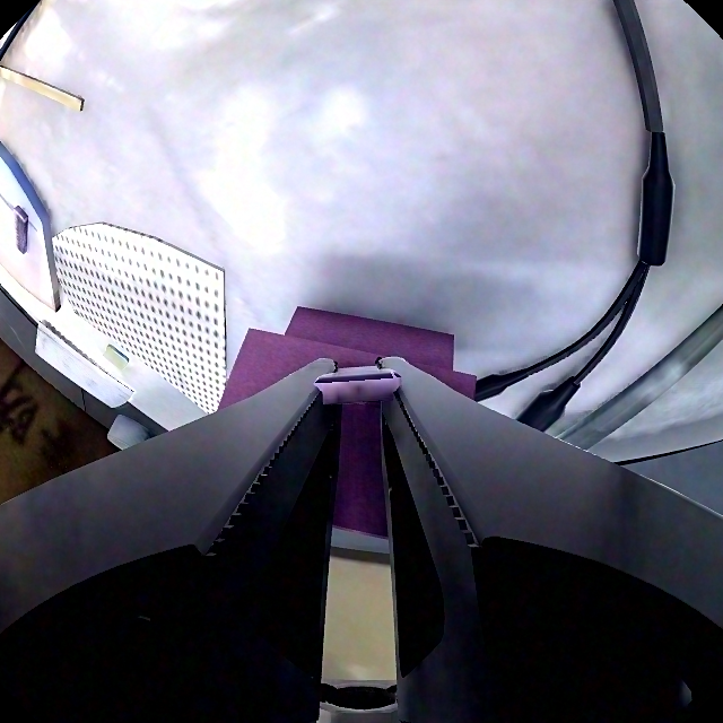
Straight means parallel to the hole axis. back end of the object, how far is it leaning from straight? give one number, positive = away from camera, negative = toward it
-25°

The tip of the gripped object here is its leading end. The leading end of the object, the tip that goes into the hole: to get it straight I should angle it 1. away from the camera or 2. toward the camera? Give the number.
2

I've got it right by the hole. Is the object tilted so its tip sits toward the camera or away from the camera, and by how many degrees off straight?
Tip away from the camera, 25°

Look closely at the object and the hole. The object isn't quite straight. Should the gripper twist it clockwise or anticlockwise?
clockwise

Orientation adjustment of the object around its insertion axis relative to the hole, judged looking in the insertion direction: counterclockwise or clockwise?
clockwise

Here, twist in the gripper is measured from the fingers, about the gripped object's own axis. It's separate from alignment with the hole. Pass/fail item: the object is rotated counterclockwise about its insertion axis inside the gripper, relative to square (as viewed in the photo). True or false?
True

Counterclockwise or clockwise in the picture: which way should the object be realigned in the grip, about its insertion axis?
clockwise

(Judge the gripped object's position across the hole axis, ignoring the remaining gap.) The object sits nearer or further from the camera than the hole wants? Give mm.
Further, 4 mm.

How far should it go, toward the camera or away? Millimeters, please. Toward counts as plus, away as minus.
+4 mm

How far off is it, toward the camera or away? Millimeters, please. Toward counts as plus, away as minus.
-4 mm
